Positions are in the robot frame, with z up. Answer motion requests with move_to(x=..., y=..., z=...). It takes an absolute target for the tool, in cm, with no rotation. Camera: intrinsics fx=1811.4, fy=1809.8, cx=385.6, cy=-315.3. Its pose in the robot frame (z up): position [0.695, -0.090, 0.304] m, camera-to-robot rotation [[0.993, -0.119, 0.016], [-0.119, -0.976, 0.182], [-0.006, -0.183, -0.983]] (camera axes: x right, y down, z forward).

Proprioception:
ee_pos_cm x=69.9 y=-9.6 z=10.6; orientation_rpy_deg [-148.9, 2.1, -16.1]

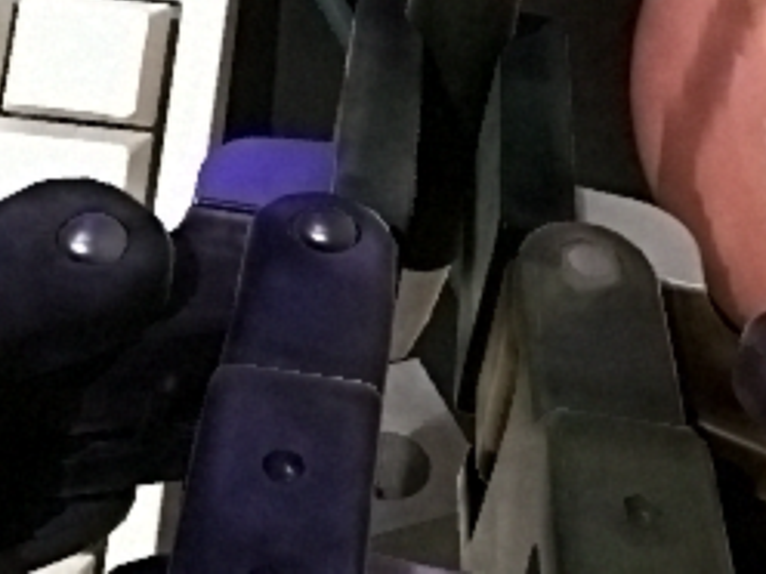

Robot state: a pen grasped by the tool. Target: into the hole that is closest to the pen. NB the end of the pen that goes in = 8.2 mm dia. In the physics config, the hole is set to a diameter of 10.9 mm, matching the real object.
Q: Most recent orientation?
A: [-148.9, 2.1, -16.1]
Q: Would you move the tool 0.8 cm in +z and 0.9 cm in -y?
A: move_to(x=69.9, y=-10.5, z=11.4)
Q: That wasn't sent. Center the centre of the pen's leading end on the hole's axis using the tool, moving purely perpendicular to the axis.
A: move_to(x=70.1, y=-9.2, z=9.9)
